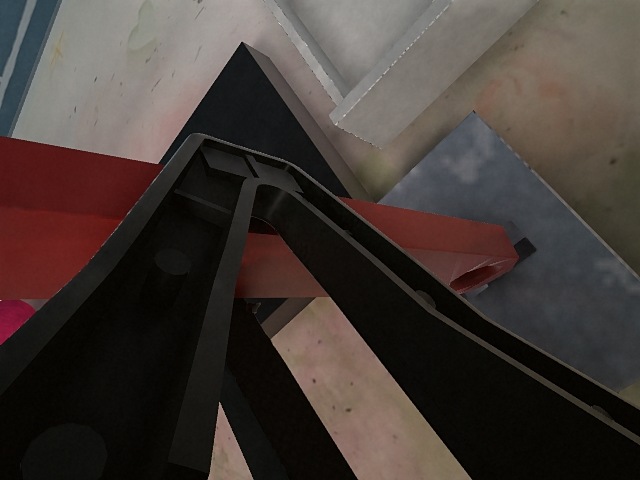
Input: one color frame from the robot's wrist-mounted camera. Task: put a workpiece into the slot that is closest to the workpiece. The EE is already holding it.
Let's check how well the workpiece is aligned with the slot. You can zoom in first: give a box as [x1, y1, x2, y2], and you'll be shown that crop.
[380, 190, 570, 380]
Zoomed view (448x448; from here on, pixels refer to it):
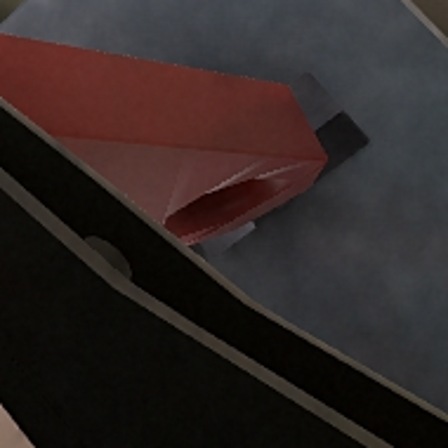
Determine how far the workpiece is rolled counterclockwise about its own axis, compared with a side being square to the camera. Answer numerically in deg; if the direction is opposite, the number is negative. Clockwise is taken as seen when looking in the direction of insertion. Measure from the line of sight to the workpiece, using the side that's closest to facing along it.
33.2
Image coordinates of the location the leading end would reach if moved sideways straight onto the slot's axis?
(253, 165)
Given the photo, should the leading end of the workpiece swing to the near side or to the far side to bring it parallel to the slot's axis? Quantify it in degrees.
14.0 deg to the far side
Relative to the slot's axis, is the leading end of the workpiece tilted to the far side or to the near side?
near side
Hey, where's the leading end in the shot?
(253, 172)
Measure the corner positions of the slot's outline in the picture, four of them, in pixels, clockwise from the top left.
(158, 189), (307, 70), (371, 141), (212, 259)
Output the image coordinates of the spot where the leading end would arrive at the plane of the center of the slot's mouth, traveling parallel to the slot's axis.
(259, 173)
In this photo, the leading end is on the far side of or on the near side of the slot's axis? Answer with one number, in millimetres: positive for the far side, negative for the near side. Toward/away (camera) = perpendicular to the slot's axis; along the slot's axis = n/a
-0.1
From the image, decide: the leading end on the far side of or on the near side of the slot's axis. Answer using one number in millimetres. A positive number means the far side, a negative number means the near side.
-0.1
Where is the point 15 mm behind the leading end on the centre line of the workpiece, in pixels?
(170, 166)
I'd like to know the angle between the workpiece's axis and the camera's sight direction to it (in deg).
30.7
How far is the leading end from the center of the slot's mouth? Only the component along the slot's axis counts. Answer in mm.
2.0 mm
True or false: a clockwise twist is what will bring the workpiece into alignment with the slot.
False
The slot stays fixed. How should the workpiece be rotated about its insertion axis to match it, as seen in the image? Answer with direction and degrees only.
counterclockwise 9.6 degrees
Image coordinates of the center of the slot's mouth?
(259, 166)
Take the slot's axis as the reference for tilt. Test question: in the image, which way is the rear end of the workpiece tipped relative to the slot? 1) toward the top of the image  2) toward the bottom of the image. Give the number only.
2
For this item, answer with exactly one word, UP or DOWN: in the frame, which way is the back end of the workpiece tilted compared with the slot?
DOWN
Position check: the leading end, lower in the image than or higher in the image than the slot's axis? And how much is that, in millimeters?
0.7 mm lower
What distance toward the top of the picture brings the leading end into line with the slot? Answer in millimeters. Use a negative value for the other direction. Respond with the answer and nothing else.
0.7
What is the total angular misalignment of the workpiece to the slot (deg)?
14.2
